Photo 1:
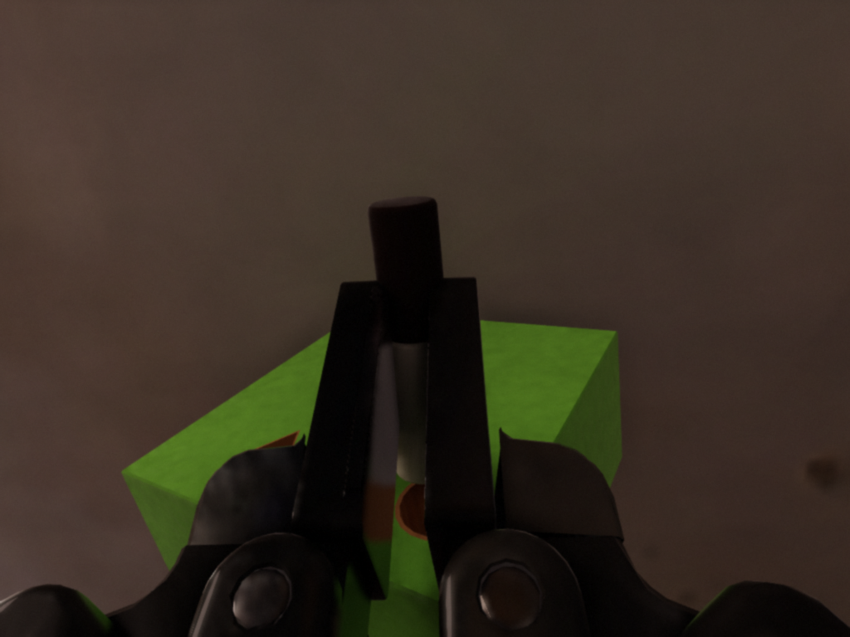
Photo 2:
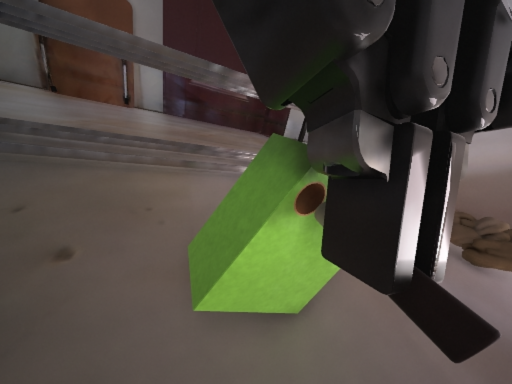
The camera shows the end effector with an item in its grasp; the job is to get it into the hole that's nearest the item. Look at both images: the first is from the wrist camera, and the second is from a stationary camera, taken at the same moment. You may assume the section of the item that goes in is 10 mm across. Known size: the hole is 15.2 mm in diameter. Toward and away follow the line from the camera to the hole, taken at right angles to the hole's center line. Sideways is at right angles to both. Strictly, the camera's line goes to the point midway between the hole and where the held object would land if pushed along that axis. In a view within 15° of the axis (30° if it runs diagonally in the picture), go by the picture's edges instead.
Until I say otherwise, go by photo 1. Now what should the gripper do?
Swing the item's rear end 7.2° left, pivoting on its leading end. Move the item 2.0 mm right. Then push it straight in.
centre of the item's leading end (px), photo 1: (423, 467)
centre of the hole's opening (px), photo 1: (443, 502)
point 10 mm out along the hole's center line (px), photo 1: (433, 455)
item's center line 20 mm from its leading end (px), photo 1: (417, 360)
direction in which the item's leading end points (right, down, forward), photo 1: [0.05, 0.93, 0.36]
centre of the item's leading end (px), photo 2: (324, 210)
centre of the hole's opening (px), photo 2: (310, 199)
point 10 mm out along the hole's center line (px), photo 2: (327, 212)
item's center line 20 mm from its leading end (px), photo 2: (364, 248)
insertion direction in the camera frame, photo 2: [-0.39, -0.45, 0.81]
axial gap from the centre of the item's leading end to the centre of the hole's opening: 6.8 mm
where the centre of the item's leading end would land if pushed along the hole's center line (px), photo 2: (313, 202)
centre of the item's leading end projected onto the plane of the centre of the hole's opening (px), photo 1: (430, 498)
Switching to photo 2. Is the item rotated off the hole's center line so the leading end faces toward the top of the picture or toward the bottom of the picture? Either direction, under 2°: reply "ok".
up
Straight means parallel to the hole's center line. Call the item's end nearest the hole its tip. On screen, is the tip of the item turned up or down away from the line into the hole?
up
